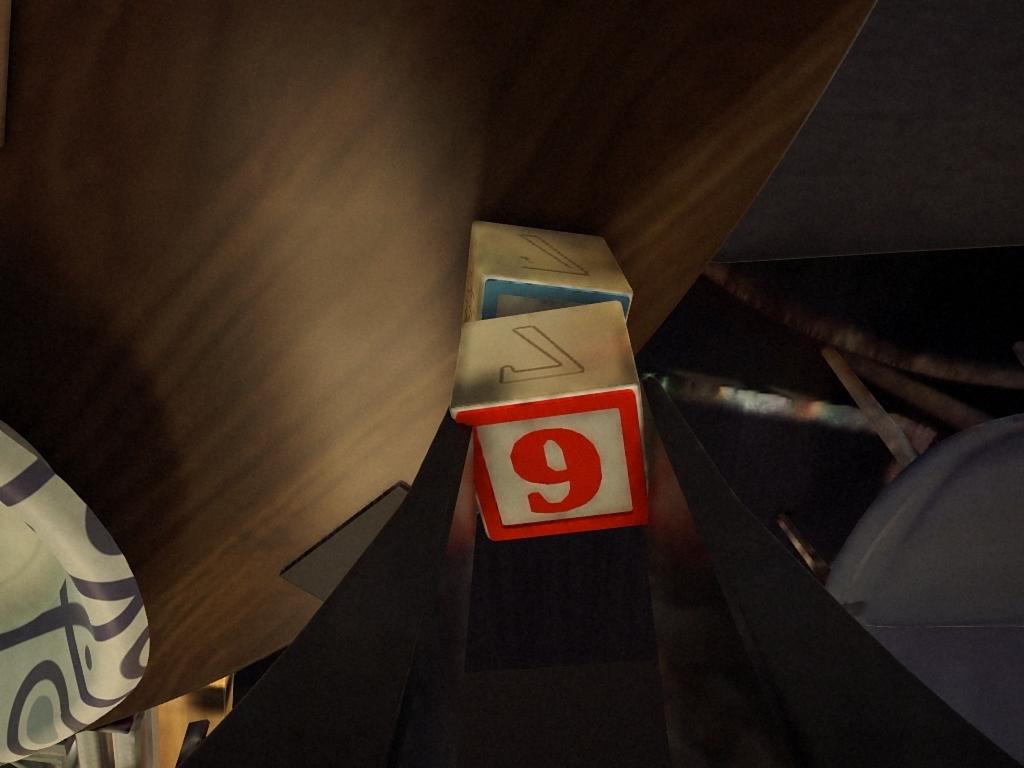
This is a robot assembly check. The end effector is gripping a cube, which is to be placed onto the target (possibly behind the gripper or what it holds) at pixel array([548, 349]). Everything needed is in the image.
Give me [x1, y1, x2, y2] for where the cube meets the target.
[380, 170, 740, 530]
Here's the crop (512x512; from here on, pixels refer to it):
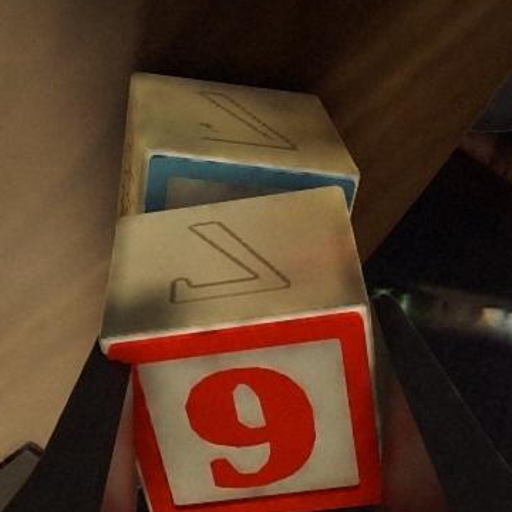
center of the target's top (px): (239, 255)
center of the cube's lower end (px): (245, 292)
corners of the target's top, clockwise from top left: (150, 156), (363, 178), (318, 343), (125, 327)
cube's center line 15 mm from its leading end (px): (248, 360)
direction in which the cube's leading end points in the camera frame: [0.02, -0.57, 0.82]
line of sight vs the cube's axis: 34 degrees
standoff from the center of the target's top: 5.5 mm
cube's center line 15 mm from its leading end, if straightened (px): (259, 359)
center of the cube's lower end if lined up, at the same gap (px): (244, 277)
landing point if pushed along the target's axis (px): (241, 270)
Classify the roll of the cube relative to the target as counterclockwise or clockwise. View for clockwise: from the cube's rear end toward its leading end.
counterclockwise
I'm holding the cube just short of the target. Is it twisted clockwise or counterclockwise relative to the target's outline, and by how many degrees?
Counterclockwise, 19 degrees.
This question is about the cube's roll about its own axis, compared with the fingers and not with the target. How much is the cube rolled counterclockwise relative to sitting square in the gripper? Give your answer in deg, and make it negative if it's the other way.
10
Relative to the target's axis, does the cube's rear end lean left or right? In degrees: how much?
5 degrees left
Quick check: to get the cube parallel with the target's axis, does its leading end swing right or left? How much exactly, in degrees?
5 degrees left
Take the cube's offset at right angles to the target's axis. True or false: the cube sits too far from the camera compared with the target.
True
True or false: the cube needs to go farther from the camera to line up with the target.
False
